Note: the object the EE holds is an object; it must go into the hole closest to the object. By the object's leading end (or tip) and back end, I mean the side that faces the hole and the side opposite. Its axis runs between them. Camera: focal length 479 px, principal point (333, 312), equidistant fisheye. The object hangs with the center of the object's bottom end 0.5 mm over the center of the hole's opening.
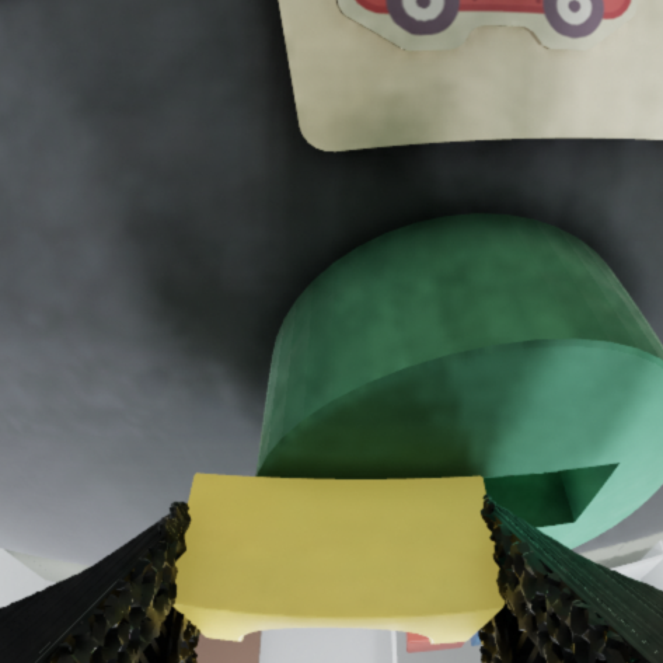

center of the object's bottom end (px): (338, 509)
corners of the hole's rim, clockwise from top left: (359, 482), (620, 462), (574, 522), (356, 540)
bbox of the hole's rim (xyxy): [356, 462, 620, 540]
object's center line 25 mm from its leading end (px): (336, 617)
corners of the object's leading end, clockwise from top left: (195, 470), (482, 473), (455, 531), (221, 529)
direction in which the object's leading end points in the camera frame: [0.02, -0.63, 0.78]
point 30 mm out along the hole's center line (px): (506, 630)
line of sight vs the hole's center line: 64°
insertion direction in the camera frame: [0.01, -0.63, 0.78]
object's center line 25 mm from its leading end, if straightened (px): (337, 617)
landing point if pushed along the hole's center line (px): (338, 507)
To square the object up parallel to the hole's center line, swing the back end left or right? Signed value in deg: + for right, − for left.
0
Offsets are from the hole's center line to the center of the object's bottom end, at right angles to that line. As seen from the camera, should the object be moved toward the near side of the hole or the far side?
far
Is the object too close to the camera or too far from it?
Too close
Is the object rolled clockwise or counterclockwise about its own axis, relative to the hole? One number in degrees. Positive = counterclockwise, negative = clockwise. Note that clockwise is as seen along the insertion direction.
-1
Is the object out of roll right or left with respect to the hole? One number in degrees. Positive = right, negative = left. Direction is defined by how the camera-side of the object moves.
1
